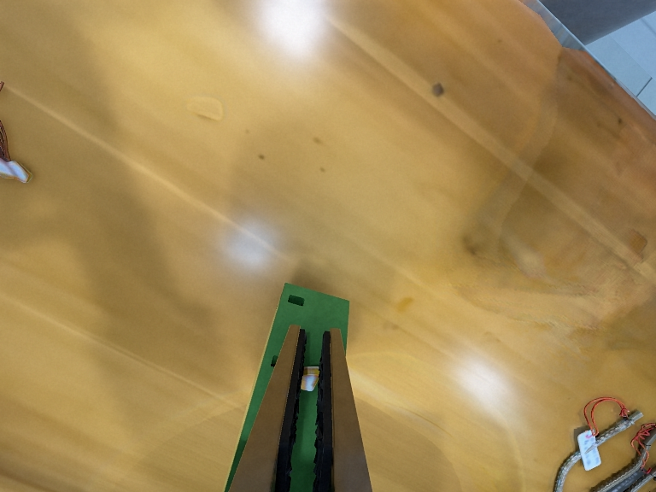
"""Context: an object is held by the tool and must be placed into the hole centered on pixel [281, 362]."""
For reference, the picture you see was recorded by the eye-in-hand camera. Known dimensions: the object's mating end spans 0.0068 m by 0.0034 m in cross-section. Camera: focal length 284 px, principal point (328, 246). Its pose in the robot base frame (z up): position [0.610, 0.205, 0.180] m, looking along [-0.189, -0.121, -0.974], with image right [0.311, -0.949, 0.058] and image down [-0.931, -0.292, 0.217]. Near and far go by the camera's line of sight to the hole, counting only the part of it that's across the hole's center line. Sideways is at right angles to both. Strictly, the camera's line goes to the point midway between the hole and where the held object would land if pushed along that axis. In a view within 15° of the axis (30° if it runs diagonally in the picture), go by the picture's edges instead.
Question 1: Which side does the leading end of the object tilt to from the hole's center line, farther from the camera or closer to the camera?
closer
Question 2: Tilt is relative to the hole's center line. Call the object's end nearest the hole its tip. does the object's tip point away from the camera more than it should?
no
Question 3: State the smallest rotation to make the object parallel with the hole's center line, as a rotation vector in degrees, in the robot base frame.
[4, -6, -6]
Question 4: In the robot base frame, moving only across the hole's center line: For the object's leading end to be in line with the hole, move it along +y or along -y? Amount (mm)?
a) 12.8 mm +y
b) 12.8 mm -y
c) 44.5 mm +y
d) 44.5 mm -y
a
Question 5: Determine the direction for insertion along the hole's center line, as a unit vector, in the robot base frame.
[-0.85, 0.00, -0.53]
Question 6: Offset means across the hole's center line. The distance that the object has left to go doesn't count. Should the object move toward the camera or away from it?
away
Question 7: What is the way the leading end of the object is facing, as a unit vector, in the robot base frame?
[-0.89, -0.12, -0.43]
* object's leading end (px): (306, 388)
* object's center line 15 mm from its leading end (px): (312, 370)
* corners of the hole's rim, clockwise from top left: (273, 355), (291, 359), (289, 370), (270, 366)
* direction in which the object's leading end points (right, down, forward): [-0.19, 0.77, 0.61]
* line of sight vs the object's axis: 26.1°
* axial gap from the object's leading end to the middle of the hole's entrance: 2.3 mm
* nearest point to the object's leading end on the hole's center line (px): (282, 360)
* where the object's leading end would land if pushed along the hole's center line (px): (305, 389)
